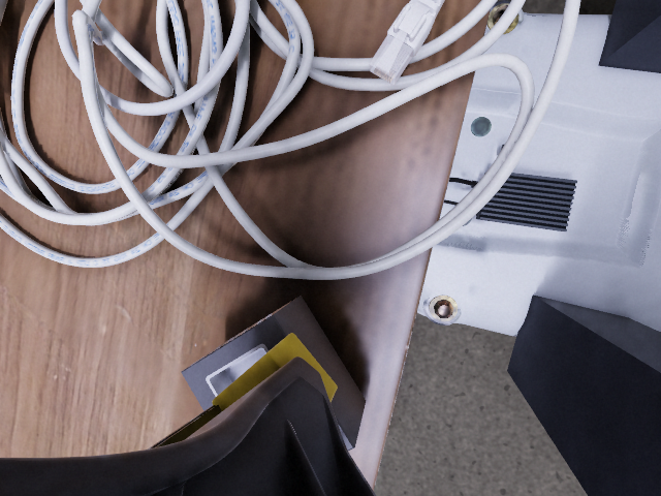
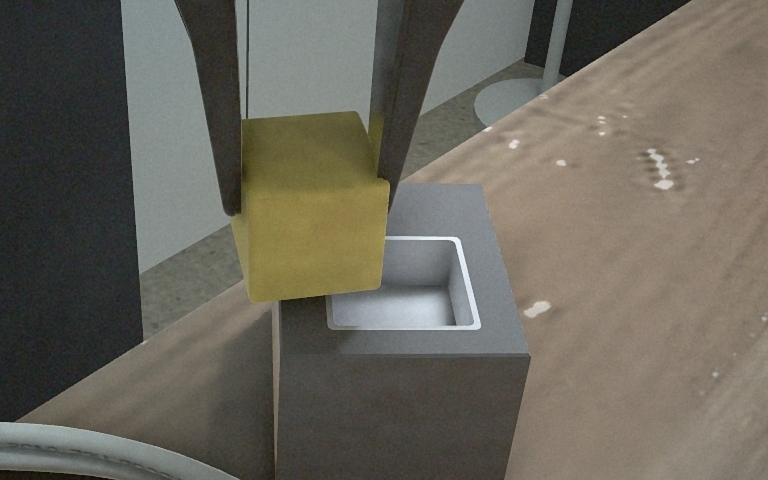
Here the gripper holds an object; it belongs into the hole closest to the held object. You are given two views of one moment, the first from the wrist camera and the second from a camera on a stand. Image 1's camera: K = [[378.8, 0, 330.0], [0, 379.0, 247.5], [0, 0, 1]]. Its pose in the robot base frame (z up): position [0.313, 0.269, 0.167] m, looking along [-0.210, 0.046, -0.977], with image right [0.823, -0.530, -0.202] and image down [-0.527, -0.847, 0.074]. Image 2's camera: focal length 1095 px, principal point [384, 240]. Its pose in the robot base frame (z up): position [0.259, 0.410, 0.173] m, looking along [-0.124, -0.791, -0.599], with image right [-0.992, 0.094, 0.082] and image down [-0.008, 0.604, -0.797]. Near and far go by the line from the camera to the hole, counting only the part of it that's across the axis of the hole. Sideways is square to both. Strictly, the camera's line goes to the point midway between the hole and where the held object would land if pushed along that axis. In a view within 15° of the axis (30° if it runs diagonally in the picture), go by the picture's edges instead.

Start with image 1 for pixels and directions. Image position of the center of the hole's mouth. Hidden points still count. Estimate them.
[253, 393]
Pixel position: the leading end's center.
[290, 379]
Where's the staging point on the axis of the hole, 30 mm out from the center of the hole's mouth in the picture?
[213, 438]
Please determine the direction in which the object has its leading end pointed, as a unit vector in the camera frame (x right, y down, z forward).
[0.21, -0.04, 0.98]
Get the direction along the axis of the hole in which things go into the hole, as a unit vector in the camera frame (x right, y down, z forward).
[0.20, -0.07, 0.98]
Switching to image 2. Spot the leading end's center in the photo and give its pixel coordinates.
[303, 256]
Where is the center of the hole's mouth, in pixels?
[397, 280]
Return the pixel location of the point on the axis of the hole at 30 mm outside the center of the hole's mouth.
[412, 152]
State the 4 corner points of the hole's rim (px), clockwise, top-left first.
[326, 239], [454, 240], [475, 325], [333, 325]
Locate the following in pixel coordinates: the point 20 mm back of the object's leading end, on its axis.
[306, 172]
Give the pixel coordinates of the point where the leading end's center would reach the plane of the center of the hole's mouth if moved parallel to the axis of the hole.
[302, 276]
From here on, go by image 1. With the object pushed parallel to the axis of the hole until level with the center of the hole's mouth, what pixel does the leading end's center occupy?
[294, 373]
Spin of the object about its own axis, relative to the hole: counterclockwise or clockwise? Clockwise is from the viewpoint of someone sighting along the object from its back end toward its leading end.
counterclockwise
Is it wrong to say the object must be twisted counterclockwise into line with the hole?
Yes
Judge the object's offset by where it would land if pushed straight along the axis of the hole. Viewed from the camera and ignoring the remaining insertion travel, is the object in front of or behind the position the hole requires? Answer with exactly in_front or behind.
in_front
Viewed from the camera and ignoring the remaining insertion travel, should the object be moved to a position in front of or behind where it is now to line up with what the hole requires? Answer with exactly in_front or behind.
behind
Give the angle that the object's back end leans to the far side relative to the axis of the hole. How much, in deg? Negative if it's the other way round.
-1
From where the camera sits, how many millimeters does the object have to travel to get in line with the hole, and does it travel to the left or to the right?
7.2 mm, to the left
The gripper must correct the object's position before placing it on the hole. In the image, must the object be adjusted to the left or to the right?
To the left
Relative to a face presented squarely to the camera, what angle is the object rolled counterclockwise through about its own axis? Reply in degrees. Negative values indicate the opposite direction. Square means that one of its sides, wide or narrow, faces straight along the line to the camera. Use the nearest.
-10
